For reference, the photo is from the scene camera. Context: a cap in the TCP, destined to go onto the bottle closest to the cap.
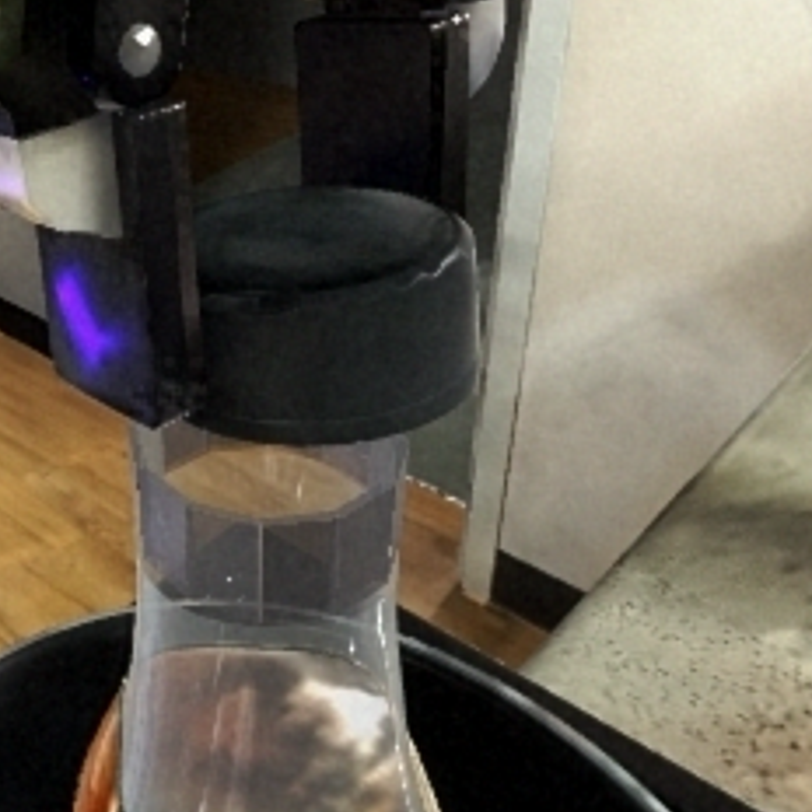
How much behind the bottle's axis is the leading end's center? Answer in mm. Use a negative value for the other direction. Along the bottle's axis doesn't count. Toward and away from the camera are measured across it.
6.1
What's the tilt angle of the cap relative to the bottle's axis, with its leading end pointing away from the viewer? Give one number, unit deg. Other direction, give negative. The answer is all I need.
-6
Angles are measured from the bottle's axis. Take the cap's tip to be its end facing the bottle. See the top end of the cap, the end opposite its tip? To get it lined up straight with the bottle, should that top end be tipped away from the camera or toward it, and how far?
Toward the camera, 6 degrees.
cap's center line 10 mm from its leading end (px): [301, 301]
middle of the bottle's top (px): [261, 433]
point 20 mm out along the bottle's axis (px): [262, 300]
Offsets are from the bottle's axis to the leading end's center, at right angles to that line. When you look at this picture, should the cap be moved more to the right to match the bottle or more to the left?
left
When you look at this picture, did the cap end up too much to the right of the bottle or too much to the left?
right
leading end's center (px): [306, 370]
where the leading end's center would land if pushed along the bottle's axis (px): [305, 407]
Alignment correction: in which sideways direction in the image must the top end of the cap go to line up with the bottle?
Right
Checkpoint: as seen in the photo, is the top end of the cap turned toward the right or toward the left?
left
